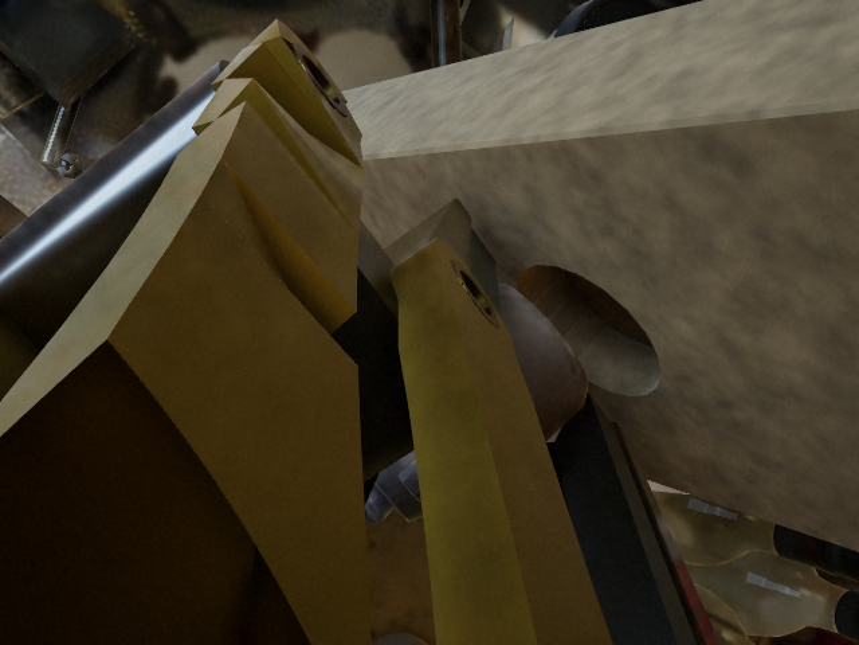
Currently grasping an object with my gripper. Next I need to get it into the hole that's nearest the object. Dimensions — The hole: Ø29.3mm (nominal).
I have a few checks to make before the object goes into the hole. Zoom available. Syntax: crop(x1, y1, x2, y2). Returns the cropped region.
crop(430, 50, 810, 430)
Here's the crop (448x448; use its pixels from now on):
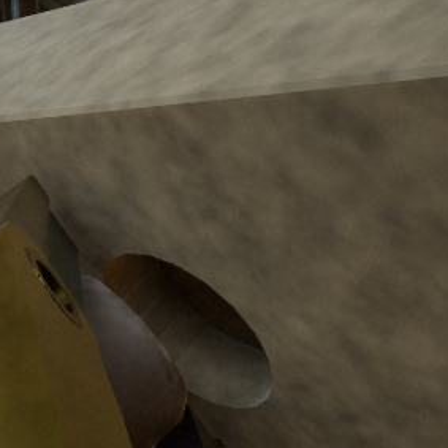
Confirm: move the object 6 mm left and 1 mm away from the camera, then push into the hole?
No. That move goes the wrong way. Tilt the object's rear end 5° right and 10° toward the camera, pivoting on its leading end. Shift the object 6 mm right and 1 mm away from the camera. Then guide it straight in.
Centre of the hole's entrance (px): (183, 333)
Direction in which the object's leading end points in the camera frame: [0.74, -0.65, 0.19]
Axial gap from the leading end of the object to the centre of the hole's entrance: 7 mm
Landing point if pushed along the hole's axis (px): (150, 302)
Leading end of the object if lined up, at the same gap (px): (152, 367)
